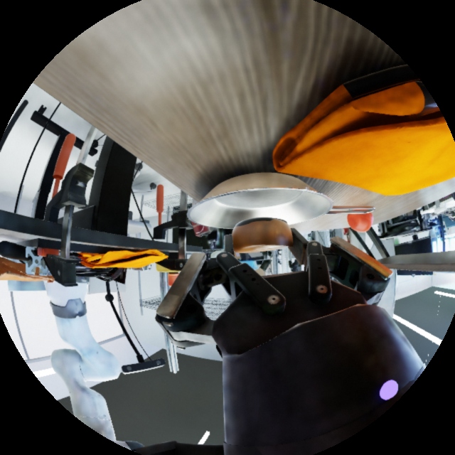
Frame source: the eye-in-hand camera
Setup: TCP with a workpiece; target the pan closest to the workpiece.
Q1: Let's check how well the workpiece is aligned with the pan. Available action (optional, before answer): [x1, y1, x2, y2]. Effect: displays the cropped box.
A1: [180, 110, 410, 340]
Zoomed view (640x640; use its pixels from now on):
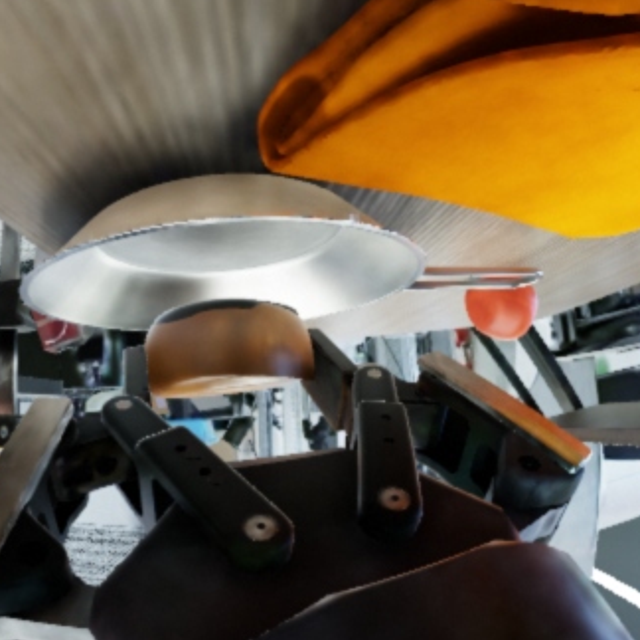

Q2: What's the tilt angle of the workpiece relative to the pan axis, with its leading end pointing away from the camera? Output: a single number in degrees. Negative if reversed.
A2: 2

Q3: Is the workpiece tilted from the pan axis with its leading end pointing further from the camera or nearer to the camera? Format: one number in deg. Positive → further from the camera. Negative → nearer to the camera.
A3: 2

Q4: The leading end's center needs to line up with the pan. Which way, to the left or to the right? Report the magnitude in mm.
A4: 0.2 mm right

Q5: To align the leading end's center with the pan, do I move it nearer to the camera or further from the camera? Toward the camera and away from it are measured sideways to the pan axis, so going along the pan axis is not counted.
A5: nearer

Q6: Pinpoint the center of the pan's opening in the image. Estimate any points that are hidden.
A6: (224, 296)

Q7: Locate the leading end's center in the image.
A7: (225, 311)

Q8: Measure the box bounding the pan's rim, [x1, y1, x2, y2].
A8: [29, 223, 415, 329]

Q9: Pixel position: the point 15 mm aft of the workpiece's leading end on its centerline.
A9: (228, 352)

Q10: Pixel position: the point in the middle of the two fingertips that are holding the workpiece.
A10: (223, 358)

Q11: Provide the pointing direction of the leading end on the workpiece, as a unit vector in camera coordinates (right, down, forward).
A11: [-0.05, -0.98, 0.21]

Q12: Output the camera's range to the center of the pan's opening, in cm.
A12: 16.0 cm

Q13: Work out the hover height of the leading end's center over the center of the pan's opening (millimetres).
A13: 3.2

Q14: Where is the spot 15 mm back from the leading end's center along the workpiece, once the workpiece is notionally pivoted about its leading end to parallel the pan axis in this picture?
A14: (228, 352)

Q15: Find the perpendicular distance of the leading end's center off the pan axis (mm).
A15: 9.5
